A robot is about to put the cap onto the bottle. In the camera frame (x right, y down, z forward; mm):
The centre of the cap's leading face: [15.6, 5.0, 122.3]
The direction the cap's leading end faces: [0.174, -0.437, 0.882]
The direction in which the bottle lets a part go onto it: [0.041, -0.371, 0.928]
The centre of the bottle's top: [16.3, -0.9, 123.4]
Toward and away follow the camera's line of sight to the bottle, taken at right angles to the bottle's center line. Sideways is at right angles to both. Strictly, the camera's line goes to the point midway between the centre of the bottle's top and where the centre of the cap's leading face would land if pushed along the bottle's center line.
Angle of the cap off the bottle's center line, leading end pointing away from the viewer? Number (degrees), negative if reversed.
-3
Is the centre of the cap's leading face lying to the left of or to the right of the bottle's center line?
Left
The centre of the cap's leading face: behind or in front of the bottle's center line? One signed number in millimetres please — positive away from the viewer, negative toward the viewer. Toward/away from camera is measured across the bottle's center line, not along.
4.8
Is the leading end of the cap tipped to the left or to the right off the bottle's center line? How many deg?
Right, 9 degrees
